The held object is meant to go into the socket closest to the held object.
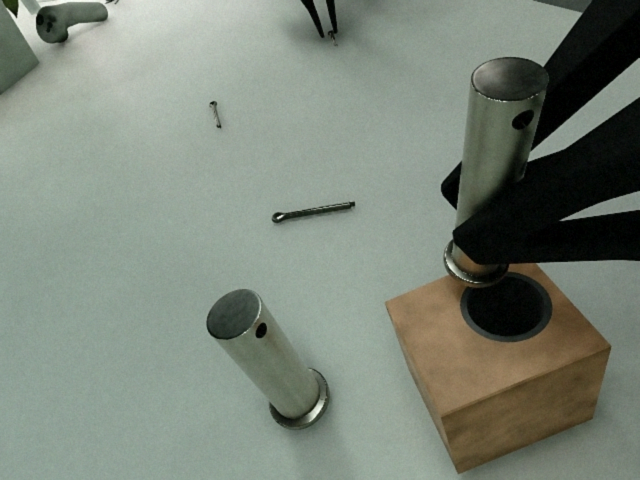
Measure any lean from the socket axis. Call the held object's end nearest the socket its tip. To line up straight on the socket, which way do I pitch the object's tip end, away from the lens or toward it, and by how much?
Toward the lens, 7°

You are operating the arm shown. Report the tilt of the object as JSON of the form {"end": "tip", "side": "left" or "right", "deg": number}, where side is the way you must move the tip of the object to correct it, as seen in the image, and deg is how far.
{"end": "tip", "side": "right", "deg": 9}

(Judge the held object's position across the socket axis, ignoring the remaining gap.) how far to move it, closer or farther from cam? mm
closer, 6.9 mm

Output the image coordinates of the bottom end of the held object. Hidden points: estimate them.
(475, 261)

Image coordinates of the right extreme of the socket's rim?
(544, 303)

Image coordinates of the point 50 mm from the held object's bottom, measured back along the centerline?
(499, 131)

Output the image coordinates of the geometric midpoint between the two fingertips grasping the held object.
(456, 225)

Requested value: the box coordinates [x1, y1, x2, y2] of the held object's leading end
[443, 236, 508, 288]

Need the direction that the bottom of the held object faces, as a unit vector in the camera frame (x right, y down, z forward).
[0.18, 0.58, 0.80]

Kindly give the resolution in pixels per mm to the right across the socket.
3.6

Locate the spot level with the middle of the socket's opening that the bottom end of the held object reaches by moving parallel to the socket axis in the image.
(478, 287)

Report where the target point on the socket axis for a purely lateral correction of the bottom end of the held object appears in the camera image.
(503, 278)
